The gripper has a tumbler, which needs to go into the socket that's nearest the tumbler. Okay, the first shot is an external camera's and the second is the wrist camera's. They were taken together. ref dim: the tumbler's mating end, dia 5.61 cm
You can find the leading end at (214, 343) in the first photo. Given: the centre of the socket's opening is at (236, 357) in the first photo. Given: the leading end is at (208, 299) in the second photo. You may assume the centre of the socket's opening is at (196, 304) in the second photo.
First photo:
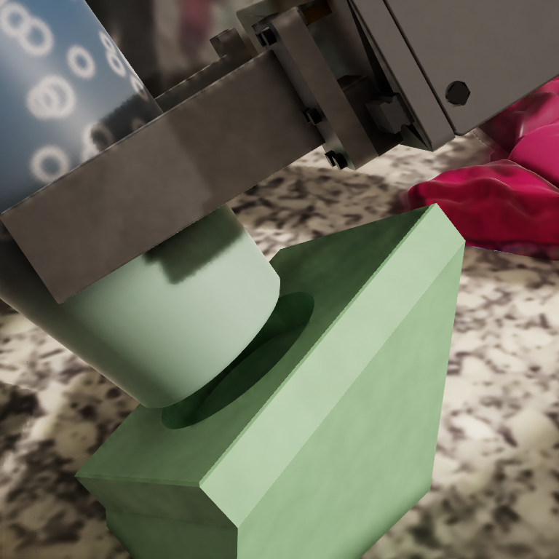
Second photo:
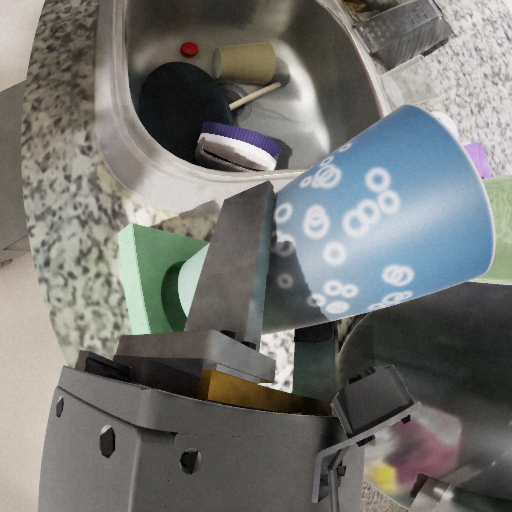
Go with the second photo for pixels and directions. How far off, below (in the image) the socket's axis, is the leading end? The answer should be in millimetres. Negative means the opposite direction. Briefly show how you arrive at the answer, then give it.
Leading end at (208, 299), socket at (196, 304)
Gap along the axis ≈ 7.1 mm
Pushed straight in, it lands at (200, 302)
Its miss has a component of 0.1 px up in the image
Scale that way ≈ 1.62 px/mm
Offset = 0.1 / 1.62 = 0.1 mm
Answer: -0.1

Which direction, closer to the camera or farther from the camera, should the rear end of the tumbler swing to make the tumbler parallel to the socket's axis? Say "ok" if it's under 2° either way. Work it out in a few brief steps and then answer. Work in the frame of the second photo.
Leading end at (208, 299)
50 mm back along its center line: (279, 267)
If it were straight, that would be at (280, 271)
The difference has a component of 0.7 px farther from the camera
At about 0.64 px/mm, that's 0.7 / 0.64 = 1.1 mm
Its rear end leans asin(1.1 / 50) = 1° that way, so its leading end points closer to the camera
Answer: ok

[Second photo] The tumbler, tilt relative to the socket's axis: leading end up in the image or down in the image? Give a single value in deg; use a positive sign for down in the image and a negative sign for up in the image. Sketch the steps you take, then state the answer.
Leading end at (208, 299)
50 mm back along its center line: (279, 267)
If it were straight, that would be at (280, 271)
The difference has a component of 4.0 px up in the image
At about 1.91 px/mm, that's 4.0 / 1.91 = 2.1 mm
Its rear end leans asin(2.1 / 50) = 2° that way, so its leading end points down in the image
Answer: 2

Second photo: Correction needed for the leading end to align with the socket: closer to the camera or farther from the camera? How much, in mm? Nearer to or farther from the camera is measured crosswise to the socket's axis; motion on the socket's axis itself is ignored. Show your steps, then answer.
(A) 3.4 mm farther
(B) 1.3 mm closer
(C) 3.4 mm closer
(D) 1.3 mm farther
The second photo: leading end at (208, 299), socket at (196, 304)
The first photo: leading end at (214, 343), socket at (236, 357)
Let g be the gap along the axis, d the offset away from the second photo's camera, and s the offset downward in the second photo
s ≈ -0.1 mm
In the second photo it looks 7.6 mm out along the axis: 0.77 g + 0.64 d = 7.6
In the first photo it looks -2.0 mm across the axis (right is positive): -0.57 d + 0.82 s = -2.0
Solving: g = 7.1 mm, d = 3.4 mm
Answer: C
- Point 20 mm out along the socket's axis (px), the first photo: (192, 307)
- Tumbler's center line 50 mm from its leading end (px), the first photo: (93, 218)
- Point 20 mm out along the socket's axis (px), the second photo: (221, 294)
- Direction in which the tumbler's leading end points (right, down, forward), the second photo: [-0.83, 0.41, 0.38]
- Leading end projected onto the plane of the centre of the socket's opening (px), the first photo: (229, 360)

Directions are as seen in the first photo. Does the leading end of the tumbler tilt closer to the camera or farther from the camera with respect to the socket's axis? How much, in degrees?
0°
